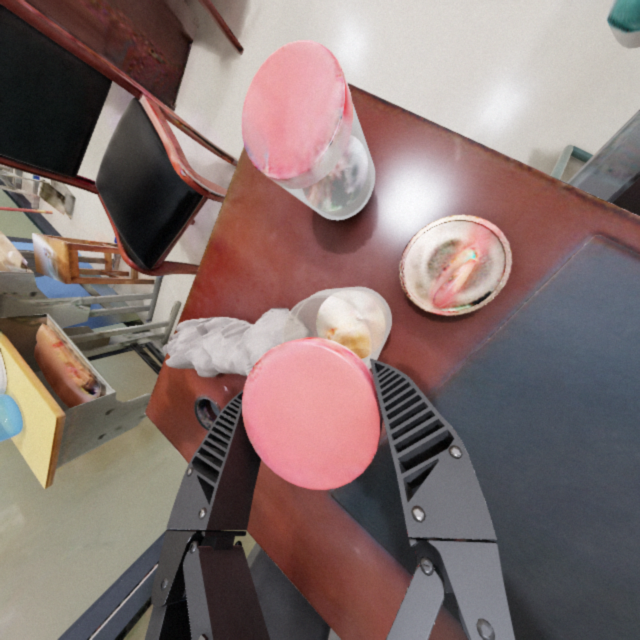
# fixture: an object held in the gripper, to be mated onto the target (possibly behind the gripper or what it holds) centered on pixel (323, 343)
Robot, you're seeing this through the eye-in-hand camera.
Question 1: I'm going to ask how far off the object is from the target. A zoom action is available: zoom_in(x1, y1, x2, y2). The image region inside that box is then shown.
zoom_in(180, 260, 480, 560)
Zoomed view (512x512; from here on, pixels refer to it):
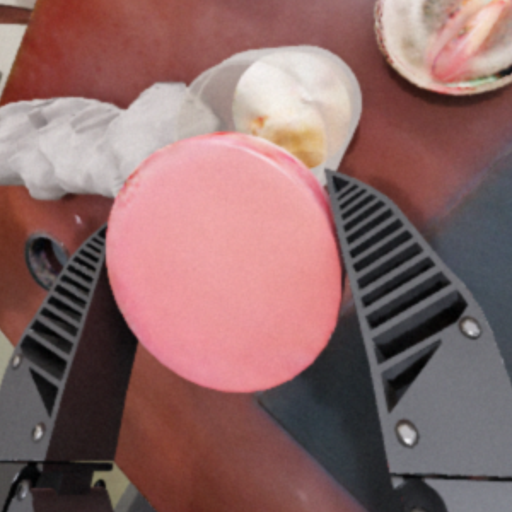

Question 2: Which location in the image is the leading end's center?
[229, 244]

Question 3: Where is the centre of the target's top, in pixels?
[244, 142]

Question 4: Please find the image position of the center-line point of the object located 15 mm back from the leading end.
[211, 264]

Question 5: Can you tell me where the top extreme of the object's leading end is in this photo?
[234, 132]

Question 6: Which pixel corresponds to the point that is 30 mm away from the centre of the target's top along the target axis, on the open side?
[210, 165]

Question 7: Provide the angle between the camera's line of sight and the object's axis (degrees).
29°

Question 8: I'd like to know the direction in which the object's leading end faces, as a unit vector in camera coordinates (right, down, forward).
[0.32, -0.02, 0.95]

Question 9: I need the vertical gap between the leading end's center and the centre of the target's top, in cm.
3.2 cm

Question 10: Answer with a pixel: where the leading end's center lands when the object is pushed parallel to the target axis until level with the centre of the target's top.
[261, 205]

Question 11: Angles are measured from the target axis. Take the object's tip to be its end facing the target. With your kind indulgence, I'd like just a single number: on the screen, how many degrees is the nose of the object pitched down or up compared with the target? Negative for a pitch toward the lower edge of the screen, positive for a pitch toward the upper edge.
-8°

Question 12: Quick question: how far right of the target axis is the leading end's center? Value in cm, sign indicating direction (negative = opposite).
+0.7

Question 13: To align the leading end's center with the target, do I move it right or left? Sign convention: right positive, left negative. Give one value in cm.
-0.7

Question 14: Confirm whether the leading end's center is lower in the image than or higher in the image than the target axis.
lower

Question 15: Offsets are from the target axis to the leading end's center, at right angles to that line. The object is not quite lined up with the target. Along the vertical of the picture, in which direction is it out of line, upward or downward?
Downward

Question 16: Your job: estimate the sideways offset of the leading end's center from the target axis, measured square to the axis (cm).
2.6 cm
